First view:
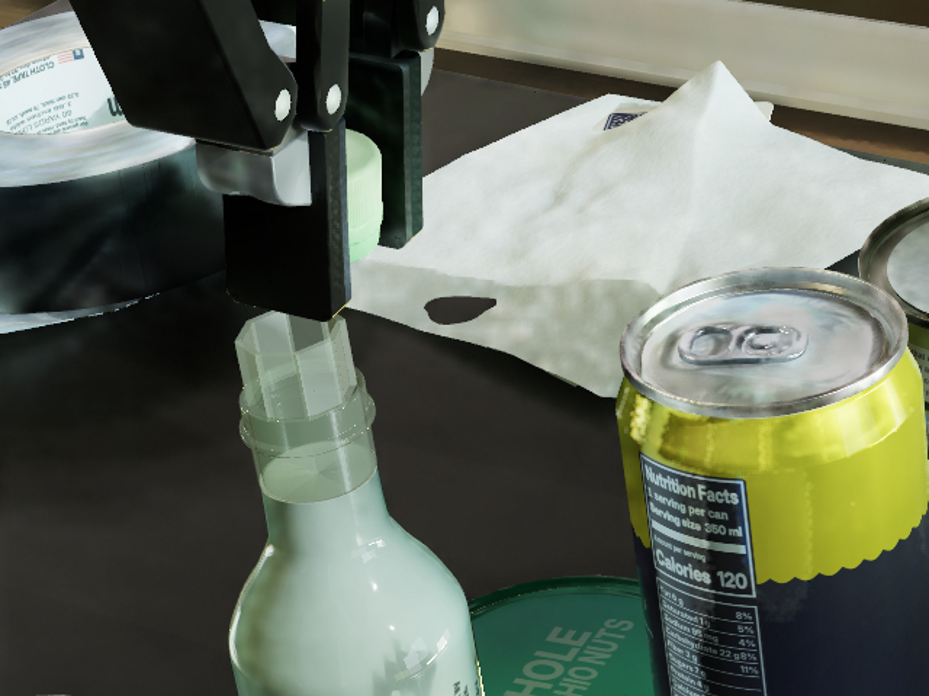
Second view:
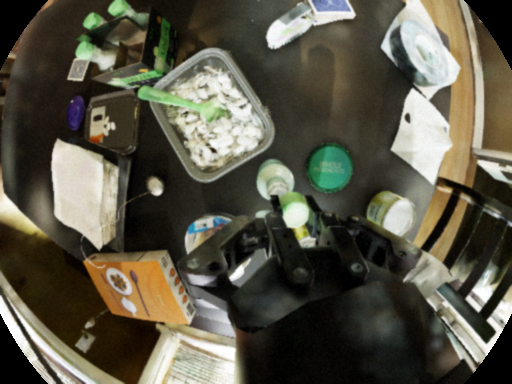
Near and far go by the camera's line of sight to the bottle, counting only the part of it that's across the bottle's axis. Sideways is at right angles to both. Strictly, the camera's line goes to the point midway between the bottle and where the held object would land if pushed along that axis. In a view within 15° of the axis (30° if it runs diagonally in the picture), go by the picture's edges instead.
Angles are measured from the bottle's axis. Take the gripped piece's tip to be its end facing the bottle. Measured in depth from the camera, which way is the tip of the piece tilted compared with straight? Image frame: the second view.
Toward the camera

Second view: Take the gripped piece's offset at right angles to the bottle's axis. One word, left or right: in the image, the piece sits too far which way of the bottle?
right

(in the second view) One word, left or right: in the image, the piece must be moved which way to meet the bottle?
left

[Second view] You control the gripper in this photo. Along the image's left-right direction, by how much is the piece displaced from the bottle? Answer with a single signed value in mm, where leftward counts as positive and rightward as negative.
-7 mm

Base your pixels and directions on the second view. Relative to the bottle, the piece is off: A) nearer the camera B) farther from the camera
B

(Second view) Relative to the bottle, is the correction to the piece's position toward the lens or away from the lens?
Toward the lens
